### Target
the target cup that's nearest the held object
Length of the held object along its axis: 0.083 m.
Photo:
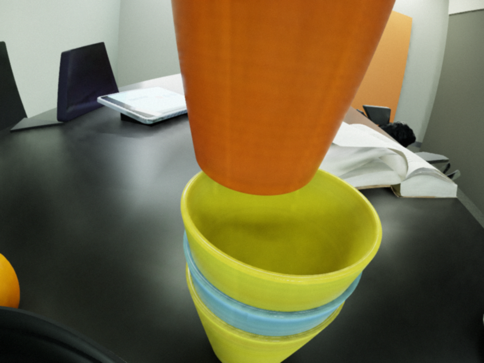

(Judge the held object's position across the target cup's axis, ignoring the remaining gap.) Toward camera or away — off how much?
23.3 mm away from the camera.
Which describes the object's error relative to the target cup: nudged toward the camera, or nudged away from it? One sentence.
It's nudged away from the camera.
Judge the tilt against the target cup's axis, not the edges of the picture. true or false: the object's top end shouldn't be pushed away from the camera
false
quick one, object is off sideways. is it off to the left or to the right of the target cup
to the left
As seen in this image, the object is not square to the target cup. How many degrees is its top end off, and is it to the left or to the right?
2.0 degrees, to the right
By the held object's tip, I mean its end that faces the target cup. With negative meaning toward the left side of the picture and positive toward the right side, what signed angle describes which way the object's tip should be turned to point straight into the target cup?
+2.0°
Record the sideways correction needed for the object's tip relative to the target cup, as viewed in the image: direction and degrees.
Right, 2.0°
